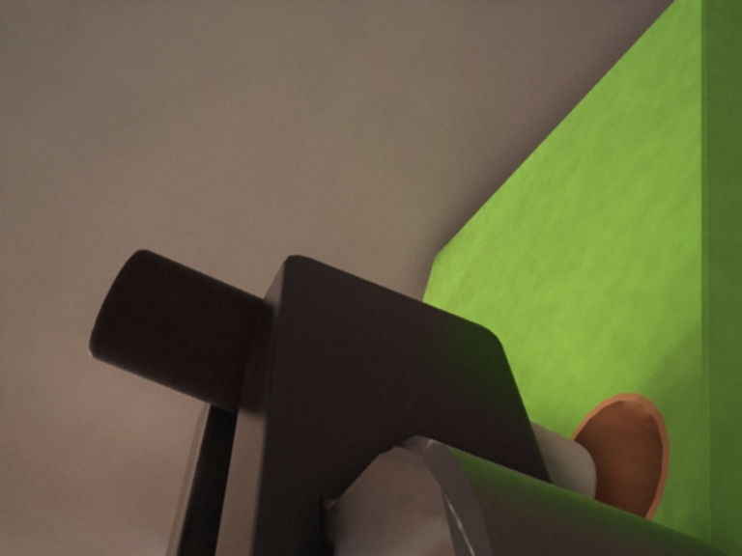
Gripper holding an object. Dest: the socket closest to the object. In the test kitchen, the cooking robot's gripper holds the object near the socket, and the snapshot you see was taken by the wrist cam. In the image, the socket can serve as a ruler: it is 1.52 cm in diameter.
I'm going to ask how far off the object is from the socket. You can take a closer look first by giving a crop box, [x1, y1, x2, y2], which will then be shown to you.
[462, 276, 742, 556]
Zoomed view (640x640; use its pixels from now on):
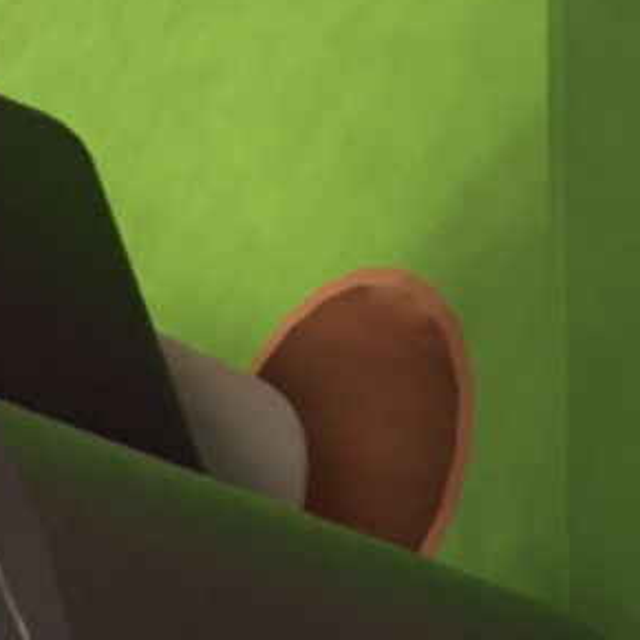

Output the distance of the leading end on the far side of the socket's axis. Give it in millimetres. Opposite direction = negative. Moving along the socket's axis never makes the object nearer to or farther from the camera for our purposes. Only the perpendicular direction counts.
0.6

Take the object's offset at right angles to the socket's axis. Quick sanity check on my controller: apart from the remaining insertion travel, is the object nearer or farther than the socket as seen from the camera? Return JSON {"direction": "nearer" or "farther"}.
{"direction": "farther"}

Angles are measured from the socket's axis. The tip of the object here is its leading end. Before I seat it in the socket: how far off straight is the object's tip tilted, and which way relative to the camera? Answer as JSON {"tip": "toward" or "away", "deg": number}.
{"tip": "away", "deg": 2}

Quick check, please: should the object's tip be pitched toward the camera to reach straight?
Yes

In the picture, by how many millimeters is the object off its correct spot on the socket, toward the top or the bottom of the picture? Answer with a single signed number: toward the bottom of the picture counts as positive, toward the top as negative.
+3.2 mm
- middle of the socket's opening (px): (326,455)
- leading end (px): (234,501)
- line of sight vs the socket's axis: 57 deg
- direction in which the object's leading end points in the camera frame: [0.88, 0.44, 0.20]
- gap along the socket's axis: 2.9 mm
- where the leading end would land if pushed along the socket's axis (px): (292,526)
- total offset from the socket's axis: 3.3 mm
